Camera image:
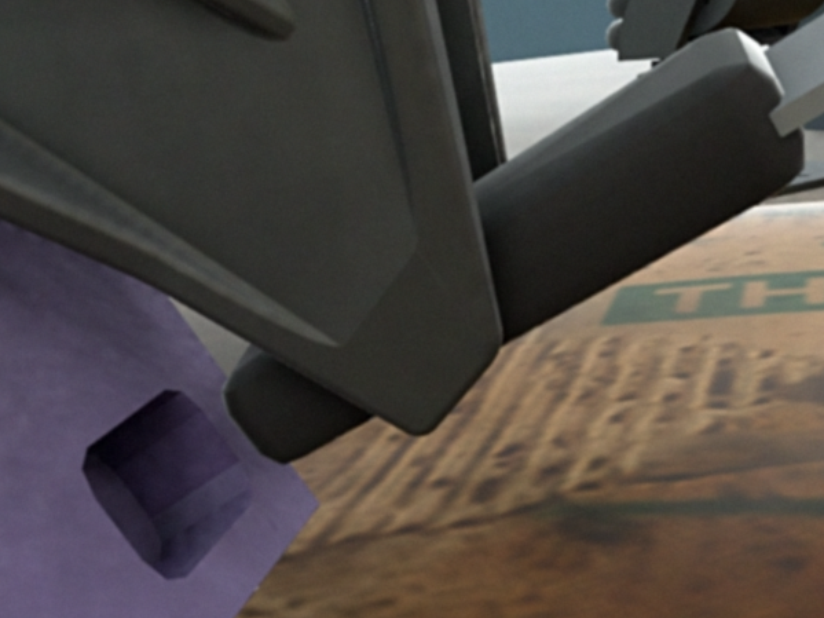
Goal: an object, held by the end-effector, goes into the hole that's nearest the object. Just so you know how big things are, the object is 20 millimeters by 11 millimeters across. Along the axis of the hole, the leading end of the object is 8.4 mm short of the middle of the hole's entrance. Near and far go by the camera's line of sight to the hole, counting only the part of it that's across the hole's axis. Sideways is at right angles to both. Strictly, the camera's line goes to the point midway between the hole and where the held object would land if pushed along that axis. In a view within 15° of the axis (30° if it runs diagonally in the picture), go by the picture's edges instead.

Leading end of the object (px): [260, 399]
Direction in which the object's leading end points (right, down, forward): [-0.77, 0.43, 0.47]
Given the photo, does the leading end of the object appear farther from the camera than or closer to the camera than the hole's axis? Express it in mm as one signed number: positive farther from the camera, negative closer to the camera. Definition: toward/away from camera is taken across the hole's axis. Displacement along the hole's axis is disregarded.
8.8
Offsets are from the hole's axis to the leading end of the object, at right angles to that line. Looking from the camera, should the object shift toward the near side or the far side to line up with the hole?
Near side
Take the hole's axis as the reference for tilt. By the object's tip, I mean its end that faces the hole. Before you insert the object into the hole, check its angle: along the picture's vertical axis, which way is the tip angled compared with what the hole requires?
Up
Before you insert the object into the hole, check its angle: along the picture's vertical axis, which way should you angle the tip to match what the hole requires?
Down
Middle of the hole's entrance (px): [174, 478]
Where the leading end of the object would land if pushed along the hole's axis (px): [203, 437]
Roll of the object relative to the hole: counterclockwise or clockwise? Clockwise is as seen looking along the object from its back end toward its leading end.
Counterclockwise
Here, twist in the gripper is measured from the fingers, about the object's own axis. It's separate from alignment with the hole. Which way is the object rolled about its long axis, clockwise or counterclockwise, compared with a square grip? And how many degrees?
1.1° counterclockwise
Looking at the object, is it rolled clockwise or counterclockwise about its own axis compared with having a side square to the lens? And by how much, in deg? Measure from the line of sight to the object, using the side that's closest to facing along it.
15.2° counterclockwise
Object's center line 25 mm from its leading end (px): [460, 278]
